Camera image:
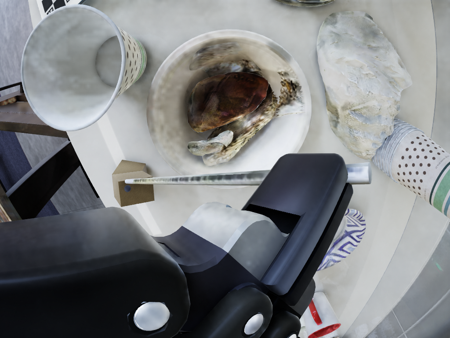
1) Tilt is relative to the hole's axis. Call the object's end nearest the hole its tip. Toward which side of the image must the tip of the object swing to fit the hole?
Right

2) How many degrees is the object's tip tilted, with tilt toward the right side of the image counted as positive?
-4°

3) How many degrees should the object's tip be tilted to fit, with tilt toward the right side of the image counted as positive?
4°

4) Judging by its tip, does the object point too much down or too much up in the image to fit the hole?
down

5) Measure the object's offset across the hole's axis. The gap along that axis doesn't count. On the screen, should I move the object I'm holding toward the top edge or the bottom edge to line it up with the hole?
bottom

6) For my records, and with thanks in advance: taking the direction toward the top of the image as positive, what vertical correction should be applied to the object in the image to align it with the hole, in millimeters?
-8 mm

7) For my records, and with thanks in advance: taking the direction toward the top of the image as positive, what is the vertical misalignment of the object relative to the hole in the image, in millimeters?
+8 mm
